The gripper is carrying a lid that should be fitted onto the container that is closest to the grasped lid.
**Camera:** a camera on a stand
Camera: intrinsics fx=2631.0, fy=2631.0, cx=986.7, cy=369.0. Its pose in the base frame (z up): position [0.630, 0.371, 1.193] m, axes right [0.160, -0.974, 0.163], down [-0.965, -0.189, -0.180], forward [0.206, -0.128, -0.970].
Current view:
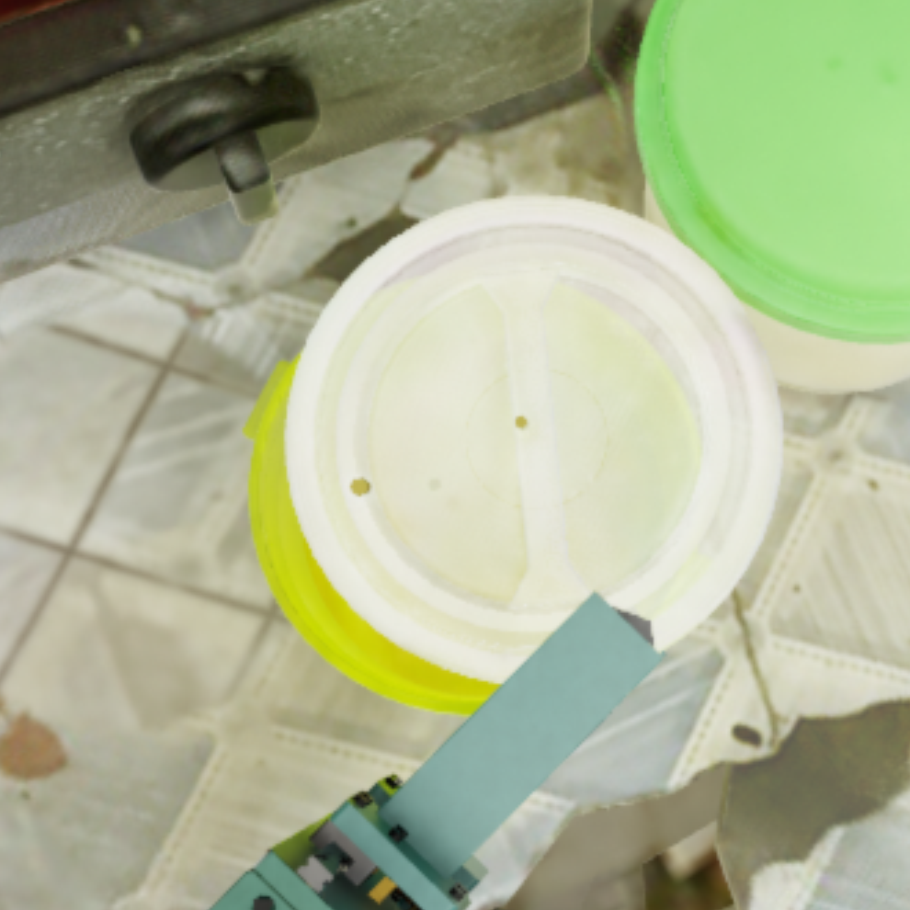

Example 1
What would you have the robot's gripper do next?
Swing the lid's tail end 4 degrees right and 5 degrees toward the top of the picture, pivoting on its bottom. Move the lid 16.0 mm left and 8.5 mm toward the bottom of the picture. Then push it straight on.
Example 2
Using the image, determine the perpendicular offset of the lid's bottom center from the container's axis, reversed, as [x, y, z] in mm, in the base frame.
[-10.9, 14.4, 0.0]
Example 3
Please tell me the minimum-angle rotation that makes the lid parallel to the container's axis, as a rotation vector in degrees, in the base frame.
[3, 6, 0]
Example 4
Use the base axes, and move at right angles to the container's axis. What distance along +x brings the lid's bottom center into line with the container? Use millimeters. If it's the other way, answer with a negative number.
-10.9
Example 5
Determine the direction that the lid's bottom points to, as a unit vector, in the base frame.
[0.10, -0.05, -0.99]
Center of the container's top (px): (479, 486)
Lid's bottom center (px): (540, 442)
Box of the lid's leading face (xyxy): [293, 202, 783, 686]
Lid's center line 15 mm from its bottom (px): (536, 438)
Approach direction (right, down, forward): [-0.16, 0.18, 0.97]
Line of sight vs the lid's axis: 6 degrees
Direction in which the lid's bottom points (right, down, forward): [-0.10, 0.10, 0.99]
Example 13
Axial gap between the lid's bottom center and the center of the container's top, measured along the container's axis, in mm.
Can't tell exactly from nearly end-on: roughly 4 to 78 mm. A side view would help.
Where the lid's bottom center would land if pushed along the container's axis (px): (540, 456)
